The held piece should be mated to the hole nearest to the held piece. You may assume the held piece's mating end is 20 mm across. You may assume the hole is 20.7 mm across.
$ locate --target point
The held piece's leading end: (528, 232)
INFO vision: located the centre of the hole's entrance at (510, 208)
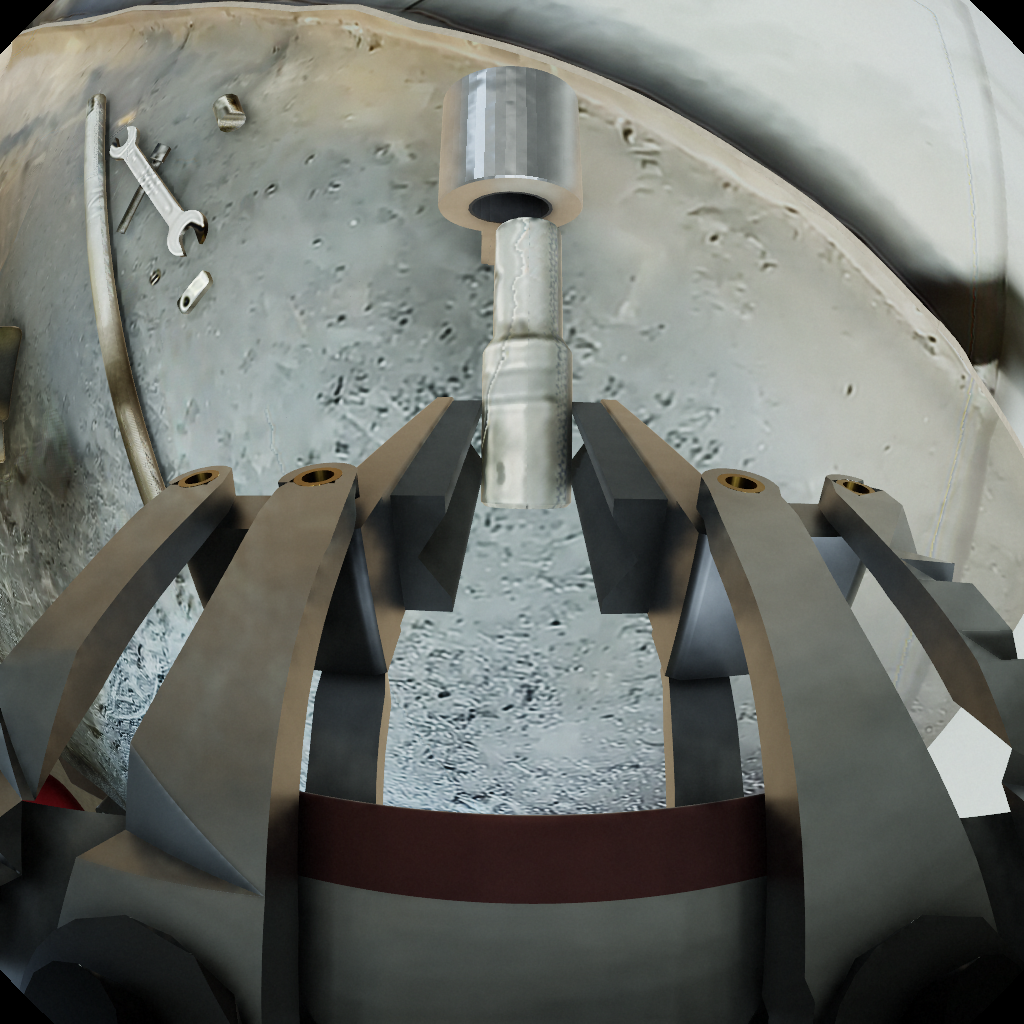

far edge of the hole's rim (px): (511, 222)
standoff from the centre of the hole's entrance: 6.0 mm
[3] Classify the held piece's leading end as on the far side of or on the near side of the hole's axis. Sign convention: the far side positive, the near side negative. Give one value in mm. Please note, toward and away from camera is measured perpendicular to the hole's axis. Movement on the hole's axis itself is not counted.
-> 2.9
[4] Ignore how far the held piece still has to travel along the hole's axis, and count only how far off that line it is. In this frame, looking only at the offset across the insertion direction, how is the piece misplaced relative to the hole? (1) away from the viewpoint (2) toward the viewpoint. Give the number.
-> 1
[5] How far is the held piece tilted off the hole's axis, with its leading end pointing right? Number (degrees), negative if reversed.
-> 0
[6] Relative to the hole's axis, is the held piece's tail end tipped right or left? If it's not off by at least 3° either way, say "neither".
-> neither
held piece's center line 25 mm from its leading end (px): (528, 314)
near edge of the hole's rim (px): (509, 192)
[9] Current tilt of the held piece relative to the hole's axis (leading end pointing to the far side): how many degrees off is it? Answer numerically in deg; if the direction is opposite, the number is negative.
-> 7
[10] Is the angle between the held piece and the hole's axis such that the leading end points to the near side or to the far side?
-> far side
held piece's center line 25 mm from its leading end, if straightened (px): (528, 317)
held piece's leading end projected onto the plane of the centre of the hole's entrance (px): (528, 212)
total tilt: 7°
